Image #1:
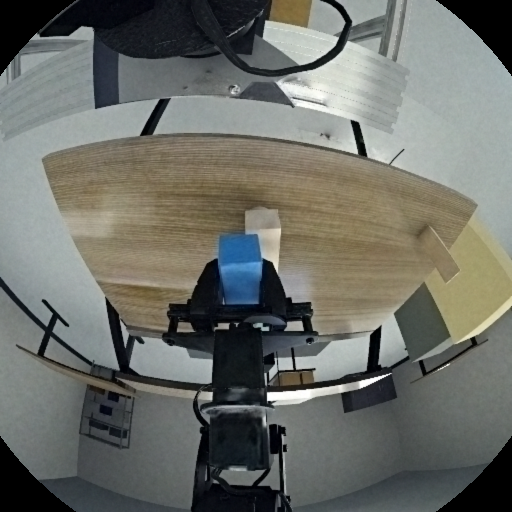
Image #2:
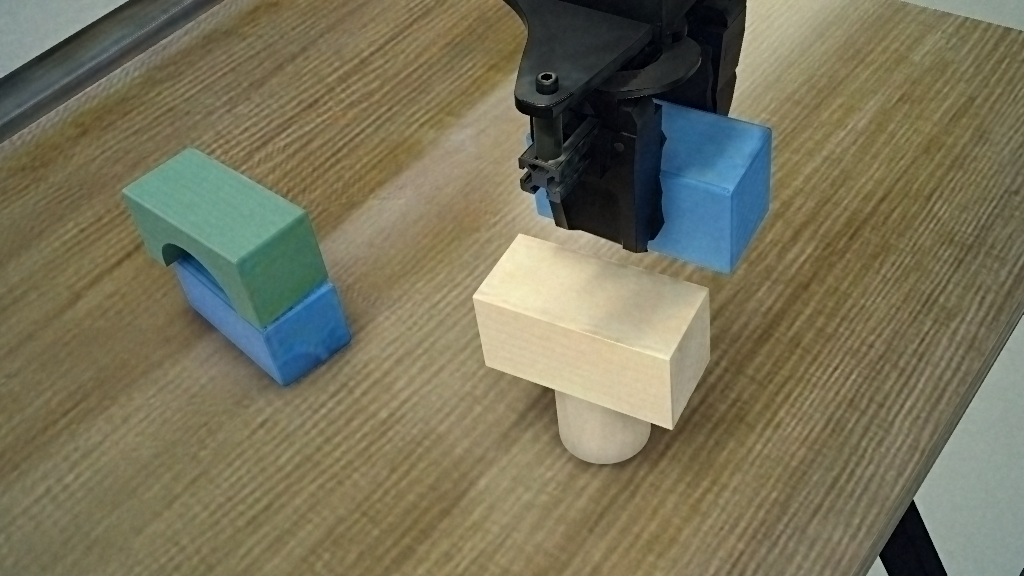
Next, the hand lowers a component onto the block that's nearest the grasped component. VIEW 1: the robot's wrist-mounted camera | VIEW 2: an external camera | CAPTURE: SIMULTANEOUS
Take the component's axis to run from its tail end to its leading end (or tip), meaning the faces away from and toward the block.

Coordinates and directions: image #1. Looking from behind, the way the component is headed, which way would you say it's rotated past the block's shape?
Clockwise.
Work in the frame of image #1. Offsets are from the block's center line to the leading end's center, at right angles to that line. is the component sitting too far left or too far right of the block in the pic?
too far left
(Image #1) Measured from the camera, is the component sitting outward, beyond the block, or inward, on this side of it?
Inward
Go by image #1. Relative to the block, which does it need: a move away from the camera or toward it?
away
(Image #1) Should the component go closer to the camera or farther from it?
Farther
